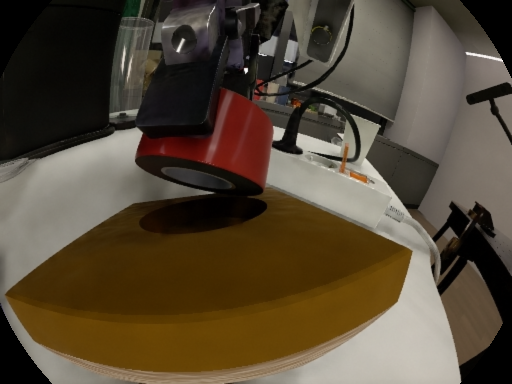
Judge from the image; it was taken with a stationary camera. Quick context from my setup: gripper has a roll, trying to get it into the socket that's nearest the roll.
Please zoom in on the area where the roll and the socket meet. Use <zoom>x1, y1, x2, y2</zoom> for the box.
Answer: <zoom>60, 40, 330, 310</zoom>
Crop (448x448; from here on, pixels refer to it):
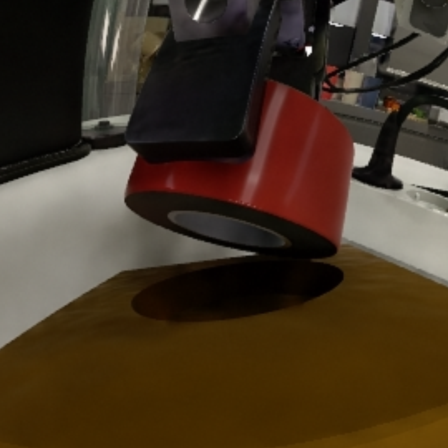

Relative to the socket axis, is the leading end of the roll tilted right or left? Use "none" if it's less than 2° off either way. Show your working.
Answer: Leading end at (228, 232)
10 mm back along its center line: (239, 192)
If it were straight, that would be at (224, 189)
The difference has a component of 14.5 px right
At about 4.19 px/mm, that's 14.5 / 4.19 = 3.5 mm
Its back end leans asin(3.5 / 10) = 20° that way, so its leading end points left
Answer: Left

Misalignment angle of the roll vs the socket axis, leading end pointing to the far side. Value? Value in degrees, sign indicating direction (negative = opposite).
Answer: -16

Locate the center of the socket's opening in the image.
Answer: (236, 282)

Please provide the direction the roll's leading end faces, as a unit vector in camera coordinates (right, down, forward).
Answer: [-0.18, 0.97, -0.19]

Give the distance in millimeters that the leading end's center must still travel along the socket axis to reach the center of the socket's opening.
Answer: 12.9 mm

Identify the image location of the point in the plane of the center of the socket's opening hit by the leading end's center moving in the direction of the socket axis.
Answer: (235, 285)
